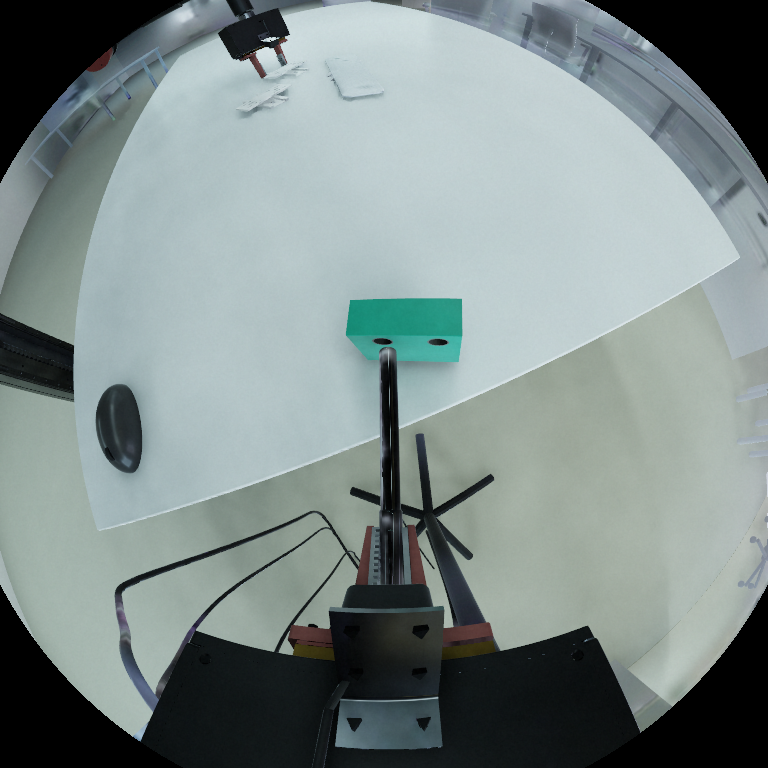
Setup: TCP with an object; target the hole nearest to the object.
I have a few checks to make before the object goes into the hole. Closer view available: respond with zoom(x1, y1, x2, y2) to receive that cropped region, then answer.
zoom(330, 320, 430, 420)
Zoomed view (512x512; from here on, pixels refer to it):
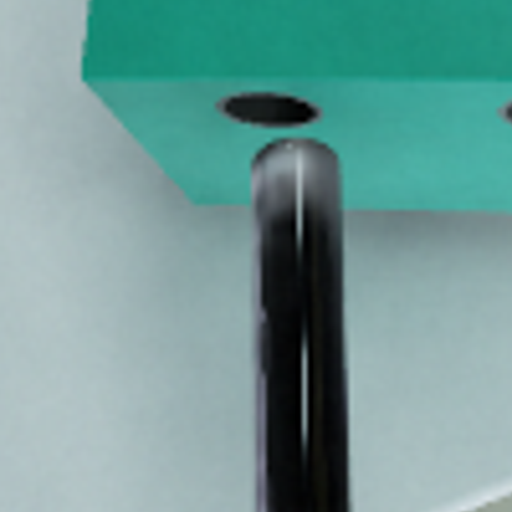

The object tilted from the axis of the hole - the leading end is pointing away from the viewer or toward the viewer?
away

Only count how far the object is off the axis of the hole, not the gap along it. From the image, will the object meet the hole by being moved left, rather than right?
Yes

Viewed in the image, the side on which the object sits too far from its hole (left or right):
Right

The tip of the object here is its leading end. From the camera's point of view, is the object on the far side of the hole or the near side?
The near side

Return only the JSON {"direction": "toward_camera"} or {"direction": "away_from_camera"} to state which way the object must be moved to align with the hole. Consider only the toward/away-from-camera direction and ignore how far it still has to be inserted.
{"direction": "away_from_camera"}

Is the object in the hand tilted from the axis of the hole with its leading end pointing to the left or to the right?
left

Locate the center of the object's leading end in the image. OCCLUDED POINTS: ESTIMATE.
(295, 151)

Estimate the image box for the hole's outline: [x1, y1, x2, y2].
[223, 94, 316, 125]

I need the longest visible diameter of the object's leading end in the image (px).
88

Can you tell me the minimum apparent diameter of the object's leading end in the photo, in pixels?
40

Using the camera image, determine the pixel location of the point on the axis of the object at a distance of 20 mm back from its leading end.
(298, 303)

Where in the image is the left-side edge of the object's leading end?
(251, 151)

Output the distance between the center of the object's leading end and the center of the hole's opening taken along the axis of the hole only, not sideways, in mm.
6.4

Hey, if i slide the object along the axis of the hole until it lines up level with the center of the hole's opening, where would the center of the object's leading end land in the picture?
(299, 103)

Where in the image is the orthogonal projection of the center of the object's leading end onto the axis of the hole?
(265, 158)
